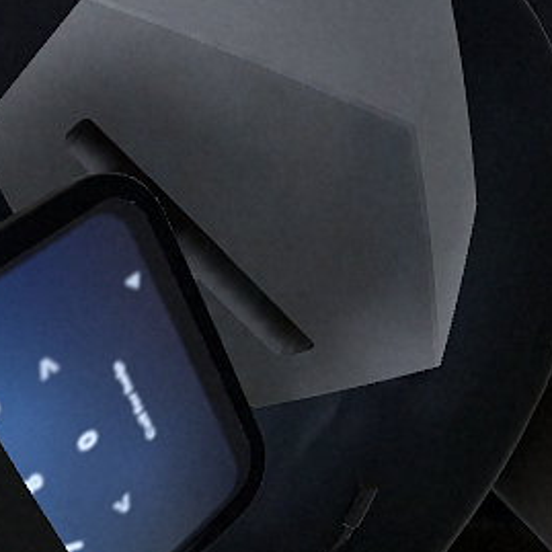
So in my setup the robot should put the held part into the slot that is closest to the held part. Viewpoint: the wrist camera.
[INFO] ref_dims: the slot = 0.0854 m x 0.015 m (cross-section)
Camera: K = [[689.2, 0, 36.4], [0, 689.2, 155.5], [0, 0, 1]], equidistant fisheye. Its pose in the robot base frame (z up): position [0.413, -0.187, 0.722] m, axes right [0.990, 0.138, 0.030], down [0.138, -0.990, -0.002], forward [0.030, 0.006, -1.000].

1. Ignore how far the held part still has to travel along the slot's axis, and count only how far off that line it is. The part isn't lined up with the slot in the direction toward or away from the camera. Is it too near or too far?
Too near
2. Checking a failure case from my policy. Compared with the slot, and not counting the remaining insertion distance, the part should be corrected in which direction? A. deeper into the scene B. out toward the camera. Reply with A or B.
A
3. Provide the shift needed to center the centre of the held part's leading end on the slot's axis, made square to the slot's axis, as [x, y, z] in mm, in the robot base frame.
[-10.4, -7.1, -17.4]
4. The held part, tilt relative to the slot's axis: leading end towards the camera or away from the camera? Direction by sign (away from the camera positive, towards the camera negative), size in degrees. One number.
1
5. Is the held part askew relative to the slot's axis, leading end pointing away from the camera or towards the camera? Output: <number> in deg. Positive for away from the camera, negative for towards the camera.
1
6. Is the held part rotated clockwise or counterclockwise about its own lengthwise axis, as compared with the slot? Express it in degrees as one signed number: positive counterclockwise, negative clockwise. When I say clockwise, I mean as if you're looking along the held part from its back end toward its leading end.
-15
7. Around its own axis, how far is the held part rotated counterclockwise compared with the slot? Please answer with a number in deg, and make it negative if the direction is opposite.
-15
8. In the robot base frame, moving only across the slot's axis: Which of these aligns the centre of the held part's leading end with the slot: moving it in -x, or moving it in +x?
-x
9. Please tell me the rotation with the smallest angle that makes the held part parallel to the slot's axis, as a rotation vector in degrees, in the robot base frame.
[1, 10, 12]
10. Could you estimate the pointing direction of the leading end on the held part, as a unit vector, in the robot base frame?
[0.70, 0.53, -0.47]
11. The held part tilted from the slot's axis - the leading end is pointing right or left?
right
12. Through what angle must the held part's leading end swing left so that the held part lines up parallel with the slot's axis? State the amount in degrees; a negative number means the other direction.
15
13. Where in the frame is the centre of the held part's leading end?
(204, 328)
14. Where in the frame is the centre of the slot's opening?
(192, 247)
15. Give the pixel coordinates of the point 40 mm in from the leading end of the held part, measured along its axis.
(59, 450)
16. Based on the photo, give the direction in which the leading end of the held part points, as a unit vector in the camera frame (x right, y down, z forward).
[0.76, -0.43, 0.49]
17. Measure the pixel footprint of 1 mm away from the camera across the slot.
2.4
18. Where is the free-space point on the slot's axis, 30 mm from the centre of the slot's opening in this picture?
(135, 336)
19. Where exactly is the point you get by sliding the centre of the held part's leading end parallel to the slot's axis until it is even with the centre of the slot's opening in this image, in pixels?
(258, 232)
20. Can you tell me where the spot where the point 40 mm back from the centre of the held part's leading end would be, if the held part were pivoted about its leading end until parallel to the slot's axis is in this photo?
(103, 489)
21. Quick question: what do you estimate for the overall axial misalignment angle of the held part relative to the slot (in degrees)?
16°
